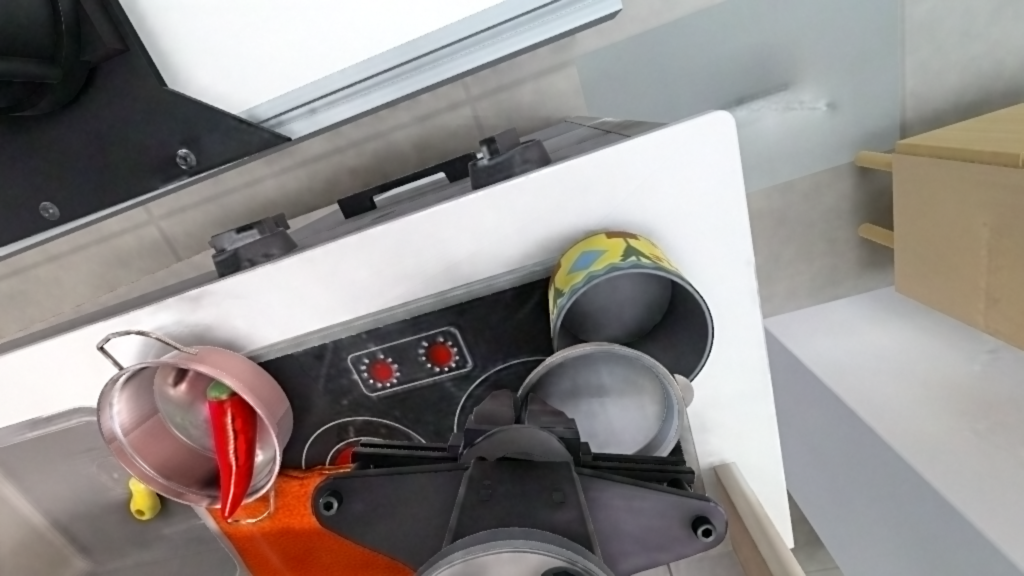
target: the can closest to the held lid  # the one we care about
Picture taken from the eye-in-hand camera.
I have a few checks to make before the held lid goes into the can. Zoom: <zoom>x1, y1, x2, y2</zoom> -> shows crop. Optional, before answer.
<zoom>420, 200, 760, 540</zoom>
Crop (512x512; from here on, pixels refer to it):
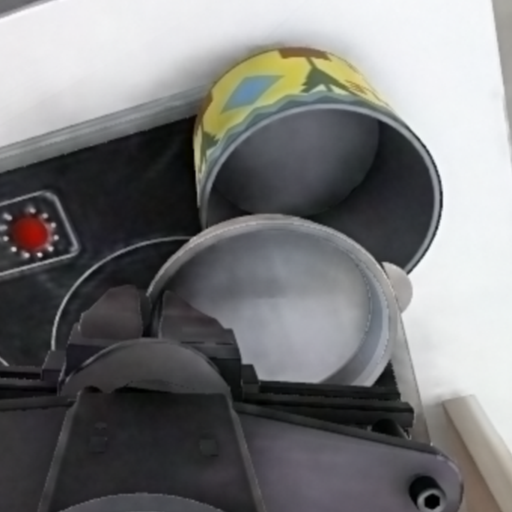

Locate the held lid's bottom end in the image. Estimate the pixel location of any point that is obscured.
(262, 309)

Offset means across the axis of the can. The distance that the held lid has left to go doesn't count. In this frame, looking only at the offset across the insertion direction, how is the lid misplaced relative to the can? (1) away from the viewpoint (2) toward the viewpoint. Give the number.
1

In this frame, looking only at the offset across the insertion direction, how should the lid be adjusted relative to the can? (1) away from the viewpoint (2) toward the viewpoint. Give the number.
2

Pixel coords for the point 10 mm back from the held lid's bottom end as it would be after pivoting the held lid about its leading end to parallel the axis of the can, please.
(267, 334)

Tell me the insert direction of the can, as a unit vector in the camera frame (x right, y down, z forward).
[0.05, -0.38, 0.92]

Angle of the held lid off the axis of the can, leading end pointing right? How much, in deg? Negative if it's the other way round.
-1

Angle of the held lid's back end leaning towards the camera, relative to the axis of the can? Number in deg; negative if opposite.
0

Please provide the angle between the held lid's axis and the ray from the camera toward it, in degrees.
38

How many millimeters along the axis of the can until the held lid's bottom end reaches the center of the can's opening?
8.6 mm

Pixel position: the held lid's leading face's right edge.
(371, 282)

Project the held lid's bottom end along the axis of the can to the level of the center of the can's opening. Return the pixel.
(258, 289)
